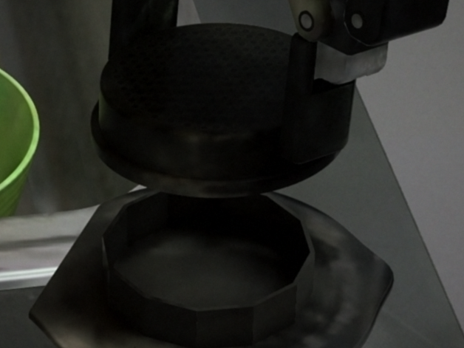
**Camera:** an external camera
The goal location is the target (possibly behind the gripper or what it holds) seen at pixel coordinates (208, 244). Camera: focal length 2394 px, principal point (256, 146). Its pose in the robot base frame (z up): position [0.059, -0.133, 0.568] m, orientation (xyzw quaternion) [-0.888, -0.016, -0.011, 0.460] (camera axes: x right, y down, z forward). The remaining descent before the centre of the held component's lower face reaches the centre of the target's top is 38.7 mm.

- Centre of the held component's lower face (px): (219, 131)
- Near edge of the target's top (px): (206, 311)
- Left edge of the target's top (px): (101, 240)
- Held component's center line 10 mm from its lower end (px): (218, 101)
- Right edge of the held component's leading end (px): (347, 130)
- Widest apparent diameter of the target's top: 212 px
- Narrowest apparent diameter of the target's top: 128 px
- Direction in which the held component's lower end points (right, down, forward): [0.01, 0.86, 0.52]
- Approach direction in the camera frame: [-0.03, 0.82, 0.58]
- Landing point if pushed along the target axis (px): (215, 237)
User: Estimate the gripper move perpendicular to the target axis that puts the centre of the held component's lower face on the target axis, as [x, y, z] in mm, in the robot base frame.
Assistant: [-2.0, -3.3, 0.0]
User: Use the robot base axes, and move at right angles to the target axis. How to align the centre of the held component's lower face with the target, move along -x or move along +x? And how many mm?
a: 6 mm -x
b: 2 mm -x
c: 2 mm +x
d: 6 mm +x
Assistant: b
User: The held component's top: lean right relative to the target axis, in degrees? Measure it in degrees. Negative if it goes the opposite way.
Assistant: -2
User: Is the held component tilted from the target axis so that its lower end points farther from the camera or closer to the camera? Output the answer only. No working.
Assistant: Closer
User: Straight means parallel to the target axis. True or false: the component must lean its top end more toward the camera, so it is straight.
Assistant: True
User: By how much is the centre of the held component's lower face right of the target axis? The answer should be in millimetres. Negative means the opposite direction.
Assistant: 2
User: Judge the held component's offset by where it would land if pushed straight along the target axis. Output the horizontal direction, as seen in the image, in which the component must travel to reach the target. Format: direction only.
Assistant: left
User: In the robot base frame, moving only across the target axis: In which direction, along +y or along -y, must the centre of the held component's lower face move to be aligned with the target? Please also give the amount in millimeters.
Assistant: 3 mm -y
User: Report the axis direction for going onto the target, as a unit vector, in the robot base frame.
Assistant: [0.00, 0.00, -1.00]
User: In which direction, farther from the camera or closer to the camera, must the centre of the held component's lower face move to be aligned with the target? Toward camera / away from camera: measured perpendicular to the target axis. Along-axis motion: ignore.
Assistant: Closer
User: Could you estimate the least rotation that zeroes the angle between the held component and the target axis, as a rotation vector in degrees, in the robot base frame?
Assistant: [4, 3, 0]
